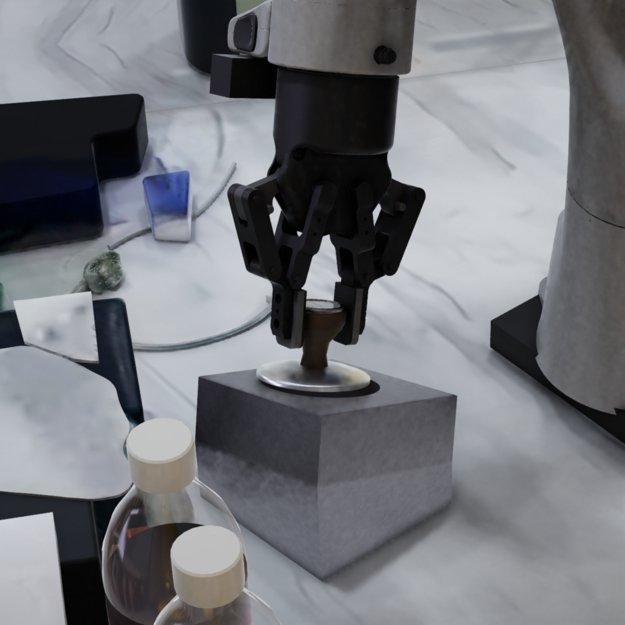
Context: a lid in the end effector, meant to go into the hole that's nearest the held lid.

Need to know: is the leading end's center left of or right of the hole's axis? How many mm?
left, 4.7 mm

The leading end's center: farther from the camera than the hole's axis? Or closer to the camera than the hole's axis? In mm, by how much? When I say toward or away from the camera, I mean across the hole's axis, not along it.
Hard to tell from this view: probably between 1.0 mm closer and 12.0 mm farther. I'd look again from closer, or from another side.

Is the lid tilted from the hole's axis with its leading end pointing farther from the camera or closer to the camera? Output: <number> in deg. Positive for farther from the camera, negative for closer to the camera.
1

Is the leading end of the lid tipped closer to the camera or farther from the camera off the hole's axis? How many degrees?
farther, 1°

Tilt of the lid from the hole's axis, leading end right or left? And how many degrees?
0°
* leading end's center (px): (313, 378)
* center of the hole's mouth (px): (320, 383)
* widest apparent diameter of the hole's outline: 120 px
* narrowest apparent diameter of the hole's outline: 27 px
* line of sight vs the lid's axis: 77°
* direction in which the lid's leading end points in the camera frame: [-0.07, 0.98, 0.20]
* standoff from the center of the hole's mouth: 2.8 mm
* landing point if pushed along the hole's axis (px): (312, 382)
